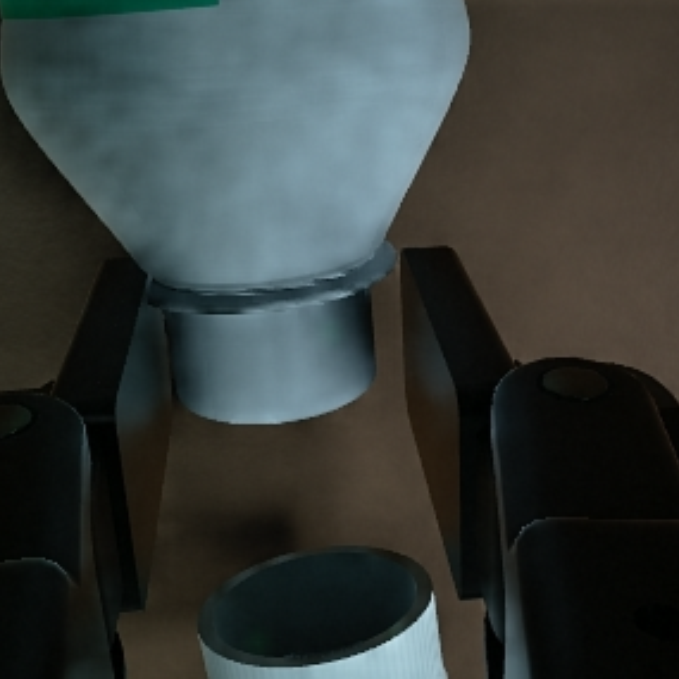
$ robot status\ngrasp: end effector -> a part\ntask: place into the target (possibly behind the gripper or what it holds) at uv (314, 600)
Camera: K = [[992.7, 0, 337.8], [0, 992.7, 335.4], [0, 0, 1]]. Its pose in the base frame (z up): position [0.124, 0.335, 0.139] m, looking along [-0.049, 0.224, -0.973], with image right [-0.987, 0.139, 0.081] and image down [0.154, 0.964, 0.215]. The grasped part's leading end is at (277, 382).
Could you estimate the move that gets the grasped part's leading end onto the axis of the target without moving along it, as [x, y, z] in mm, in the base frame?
[0.1, 0.0, 0.1]
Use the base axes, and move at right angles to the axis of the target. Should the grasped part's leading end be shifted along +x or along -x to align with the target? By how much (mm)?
0.1 mm +x
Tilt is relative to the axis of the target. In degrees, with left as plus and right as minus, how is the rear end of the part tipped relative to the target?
-2.9°
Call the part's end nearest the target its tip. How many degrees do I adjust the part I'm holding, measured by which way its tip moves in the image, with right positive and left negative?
2.9°
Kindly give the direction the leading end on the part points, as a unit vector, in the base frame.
[0.04, 0.99, -0.14]
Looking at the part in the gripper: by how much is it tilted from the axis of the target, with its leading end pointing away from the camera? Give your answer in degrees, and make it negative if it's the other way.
8.1
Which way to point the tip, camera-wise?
Toward the camera.
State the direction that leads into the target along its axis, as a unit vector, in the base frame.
[-0.01, 1.00, 0.00]
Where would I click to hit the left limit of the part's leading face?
(177, 395)
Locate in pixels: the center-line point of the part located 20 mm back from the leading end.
(258, 219)
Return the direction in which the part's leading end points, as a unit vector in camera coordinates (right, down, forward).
[0.09, 0.93, 0.36]
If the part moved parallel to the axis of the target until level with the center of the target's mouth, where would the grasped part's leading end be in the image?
(315, 599)
